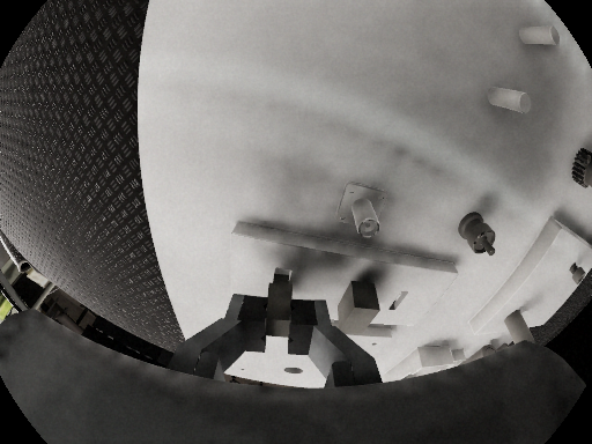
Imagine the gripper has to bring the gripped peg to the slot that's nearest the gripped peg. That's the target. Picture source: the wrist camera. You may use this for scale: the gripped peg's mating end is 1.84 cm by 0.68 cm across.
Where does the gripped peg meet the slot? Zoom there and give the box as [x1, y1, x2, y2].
[220, 240, 340, 360]
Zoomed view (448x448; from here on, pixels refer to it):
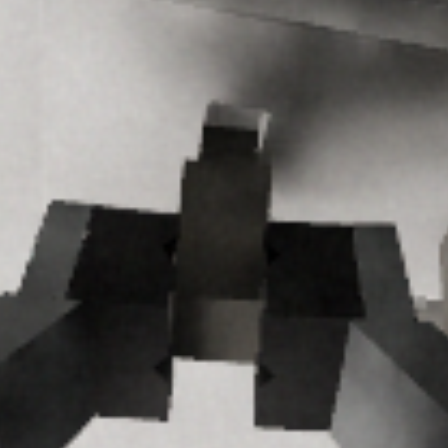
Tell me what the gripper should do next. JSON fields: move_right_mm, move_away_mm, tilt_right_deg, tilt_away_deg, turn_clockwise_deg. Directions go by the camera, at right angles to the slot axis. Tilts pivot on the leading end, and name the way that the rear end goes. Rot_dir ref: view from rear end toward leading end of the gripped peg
{"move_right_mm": -0.5, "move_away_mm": -1.7, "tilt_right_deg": -3, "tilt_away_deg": 14, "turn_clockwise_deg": 6}
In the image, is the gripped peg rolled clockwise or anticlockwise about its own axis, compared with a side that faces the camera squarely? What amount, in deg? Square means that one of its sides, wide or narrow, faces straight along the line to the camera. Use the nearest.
1° anticlockwise
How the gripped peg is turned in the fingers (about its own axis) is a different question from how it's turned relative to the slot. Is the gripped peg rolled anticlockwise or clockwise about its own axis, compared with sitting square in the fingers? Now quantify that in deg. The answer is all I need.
0°
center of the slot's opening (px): (227, 159)
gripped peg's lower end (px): (226, 187)
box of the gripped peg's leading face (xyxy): [197, 125, 258, 244]
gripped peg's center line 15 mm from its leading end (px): (220, 265)
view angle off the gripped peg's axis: 36°
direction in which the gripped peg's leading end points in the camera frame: [-0.01, -0.33, 0.94]
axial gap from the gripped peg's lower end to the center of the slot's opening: 3.4 mm
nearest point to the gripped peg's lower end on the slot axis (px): (224, 179)
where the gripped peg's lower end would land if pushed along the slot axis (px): (229, 168)
